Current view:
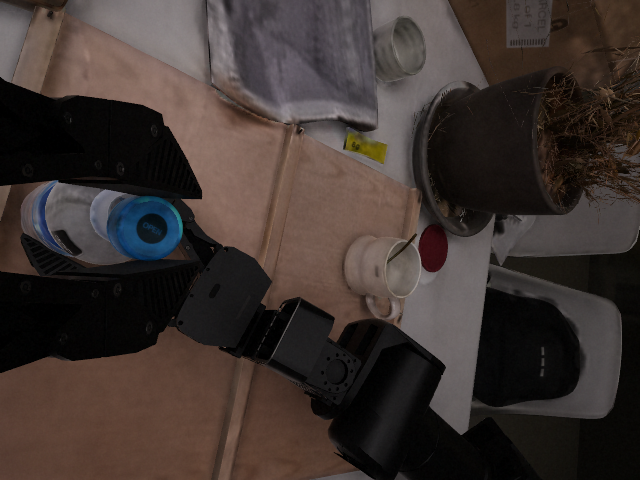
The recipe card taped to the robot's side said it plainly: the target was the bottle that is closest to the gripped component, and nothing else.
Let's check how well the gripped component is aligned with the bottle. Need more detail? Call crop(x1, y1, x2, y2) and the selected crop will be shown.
crop(40, 170, 170, 300)
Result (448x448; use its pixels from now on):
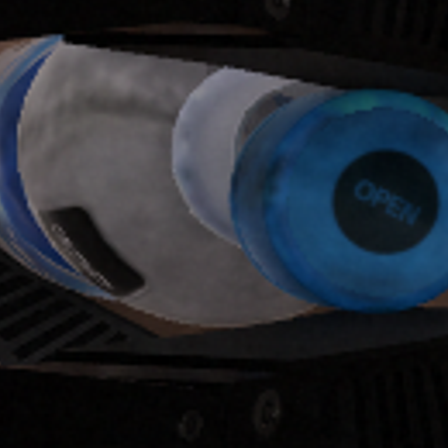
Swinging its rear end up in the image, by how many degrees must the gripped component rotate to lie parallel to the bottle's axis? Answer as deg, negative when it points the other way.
1
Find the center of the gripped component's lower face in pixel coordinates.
(345, 198)
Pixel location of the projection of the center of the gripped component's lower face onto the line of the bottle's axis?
(379, 152)
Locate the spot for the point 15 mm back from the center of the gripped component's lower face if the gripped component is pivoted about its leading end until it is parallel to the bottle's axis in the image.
(383, 199)
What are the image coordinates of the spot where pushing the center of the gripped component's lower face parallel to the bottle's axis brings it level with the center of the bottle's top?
(281, 196)
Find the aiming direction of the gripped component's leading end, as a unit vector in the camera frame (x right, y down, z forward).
[-0.65, -0.05, 0.76]
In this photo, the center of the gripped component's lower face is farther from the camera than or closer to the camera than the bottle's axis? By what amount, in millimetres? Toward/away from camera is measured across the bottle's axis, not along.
Closer, 4.8 mm
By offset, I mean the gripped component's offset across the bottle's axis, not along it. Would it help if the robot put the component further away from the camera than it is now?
Yes
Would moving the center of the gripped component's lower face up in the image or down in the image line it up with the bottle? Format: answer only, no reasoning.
Up
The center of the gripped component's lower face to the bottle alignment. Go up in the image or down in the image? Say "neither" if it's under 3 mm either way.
Up
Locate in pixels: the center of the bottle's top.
(311, 154)
